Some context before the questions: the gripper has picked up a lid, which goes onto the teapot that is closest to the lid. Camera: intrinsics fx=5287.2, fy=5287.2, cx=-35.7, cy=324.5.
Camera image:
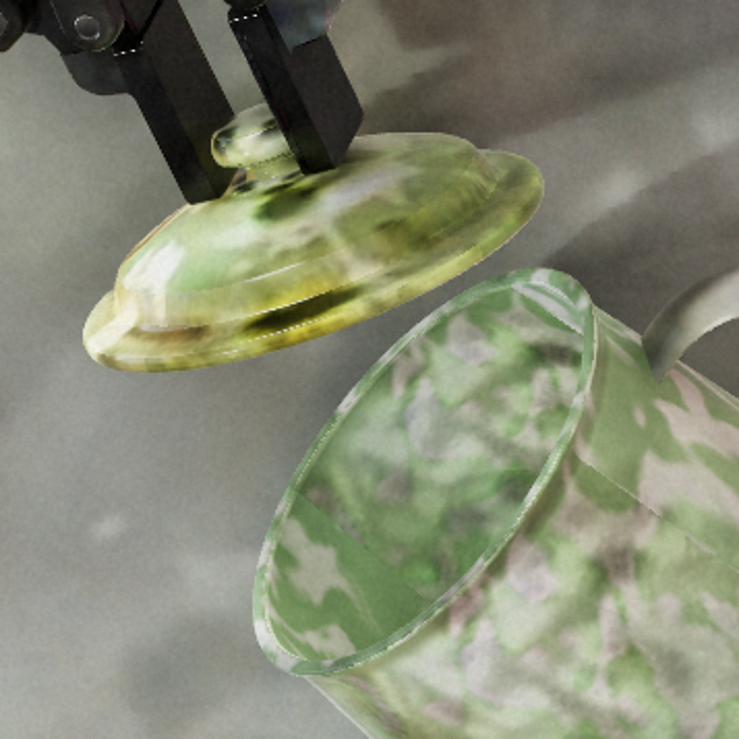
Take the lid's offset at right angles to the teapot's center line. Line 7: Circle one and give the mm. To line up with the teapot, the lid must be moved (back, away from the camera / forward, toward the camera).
Forward, toward the camera, 18.7 mm
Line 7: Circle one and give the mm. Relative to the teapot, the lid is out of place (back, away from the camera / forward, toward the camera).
Back, away from the camera, 18.7 mm
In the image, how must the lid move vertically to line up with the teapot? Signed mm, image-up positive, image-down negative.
-18.0 mm
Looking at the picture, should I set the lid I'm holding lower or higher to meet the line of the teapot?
lower
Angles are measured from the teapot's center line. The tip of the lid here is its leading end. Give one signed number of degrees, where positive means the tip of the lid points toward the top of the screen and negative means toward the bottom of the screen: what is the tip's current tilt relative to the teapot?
-30
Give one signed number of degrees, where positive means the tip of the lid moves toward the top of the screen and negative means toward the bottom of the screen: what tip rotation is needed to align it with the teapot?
30
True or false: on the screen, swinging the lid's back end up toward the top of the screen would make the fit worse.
True
